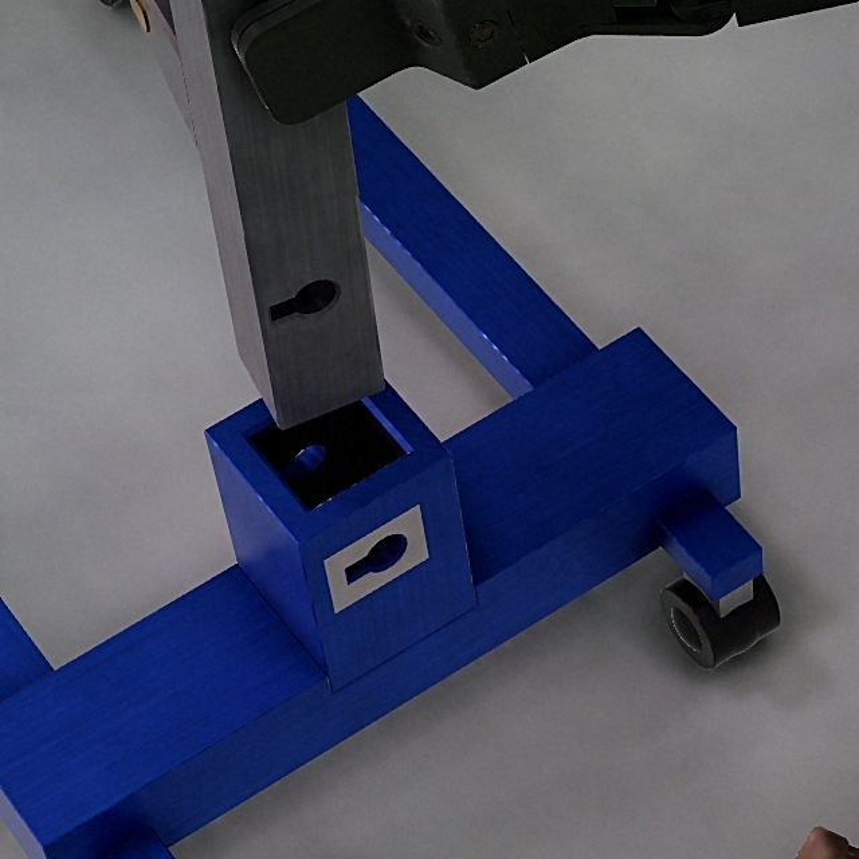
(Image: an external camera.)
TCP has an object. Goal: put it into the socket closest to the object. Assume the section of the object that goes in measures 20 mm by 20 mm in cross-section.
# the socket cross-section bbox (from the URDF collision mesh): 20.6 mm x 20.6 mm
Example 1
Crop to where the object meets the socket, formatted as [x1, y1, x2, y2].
[160, 100, 650, 590]
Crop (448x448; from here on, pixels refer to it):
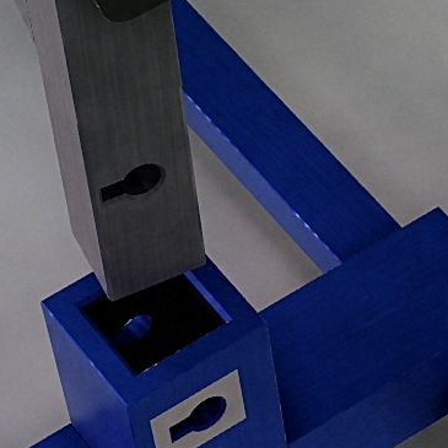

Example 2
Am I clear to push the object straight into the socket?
No. Roll the object 9.2° anticlockwise, as seen from its top. Shift the object 5 mm toward the viewer. Then push it straight in.

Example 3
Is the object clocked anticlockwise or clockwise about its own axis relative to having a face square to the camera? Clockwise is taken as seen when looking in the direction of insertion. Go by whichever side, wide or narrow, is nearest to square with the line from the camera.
anticlockwise
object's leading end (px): (139, 249)
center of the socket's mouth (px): (152, 312)
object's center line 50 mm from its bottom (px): (109, 70)
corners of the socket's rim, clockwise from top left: (77, 304), (169, 251), (229, 319), (135, 374)
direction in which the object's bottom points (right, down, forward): [0.08, 0.62, 0.78]
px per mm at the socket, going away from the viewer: 4.1

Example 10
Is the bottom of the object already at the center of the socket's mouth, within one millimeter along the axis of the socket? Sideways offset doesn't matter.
no
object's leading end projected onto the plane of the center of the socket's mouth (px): (148, 293)
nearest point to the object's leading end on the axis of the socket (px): (143, 268)
